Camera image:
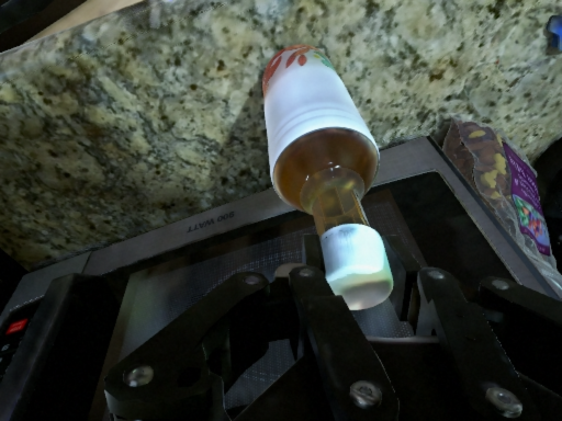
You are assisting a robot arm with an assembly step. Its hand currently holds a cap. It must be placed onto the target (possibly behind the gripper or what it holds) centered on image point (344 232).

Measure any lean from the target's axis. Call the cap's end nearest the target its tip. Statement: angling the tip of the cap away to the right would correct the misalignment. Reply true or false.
false
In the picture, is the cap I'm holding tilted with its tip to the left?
No
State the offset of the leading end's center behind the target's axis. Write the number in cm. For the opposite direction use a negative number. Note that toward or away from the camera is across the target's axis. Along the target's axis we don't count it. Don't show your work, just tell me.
0.0
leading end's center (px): [349, 247]
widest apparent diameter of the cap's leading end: 67 px
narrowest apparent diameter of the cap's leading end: 45 px
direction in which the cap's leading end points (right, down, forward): [0.03, -0.66, 0.75]
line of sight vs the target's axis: 46°
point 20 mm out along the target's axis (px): [354, 264]
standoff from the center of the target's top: 1.0 cm
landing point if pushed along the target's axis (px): [344, 232]
